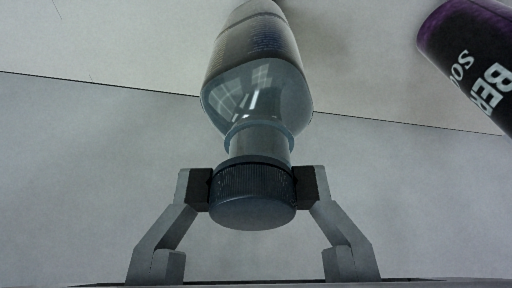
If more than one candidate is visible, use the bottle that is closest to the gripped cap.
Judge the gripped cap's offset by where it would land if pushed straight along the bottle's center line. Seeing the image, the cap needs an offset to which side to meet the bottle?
The right
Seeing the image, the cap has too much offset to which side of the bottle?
The left
